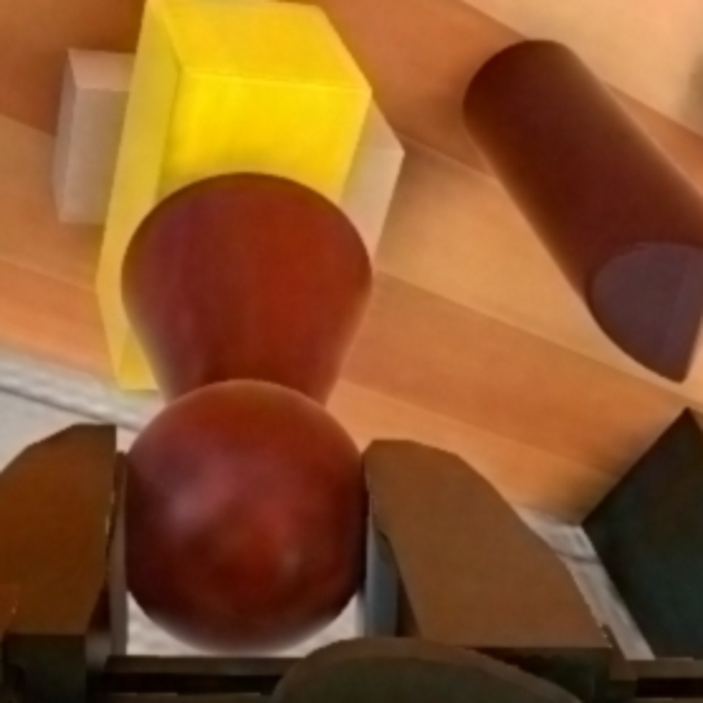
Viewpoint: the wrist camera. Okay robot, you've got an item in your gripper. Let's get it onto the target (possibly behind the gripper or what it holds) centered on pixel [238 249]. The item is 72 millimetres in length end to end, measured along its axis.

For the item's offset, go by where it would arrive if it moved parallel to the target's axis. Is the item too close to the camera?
No.
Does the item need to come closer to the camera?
Yes.
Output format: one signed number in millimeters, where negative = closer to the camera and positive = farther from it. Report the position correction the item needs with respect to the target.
-2.8
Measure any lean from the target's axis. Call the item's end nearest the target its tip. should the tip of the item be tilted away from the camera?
no
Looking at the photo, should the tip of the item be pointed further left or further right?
It should be pointed further left.
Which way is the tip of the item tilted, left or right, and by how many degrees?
Right, 10 degrees
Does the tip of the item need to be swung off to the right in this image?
No.
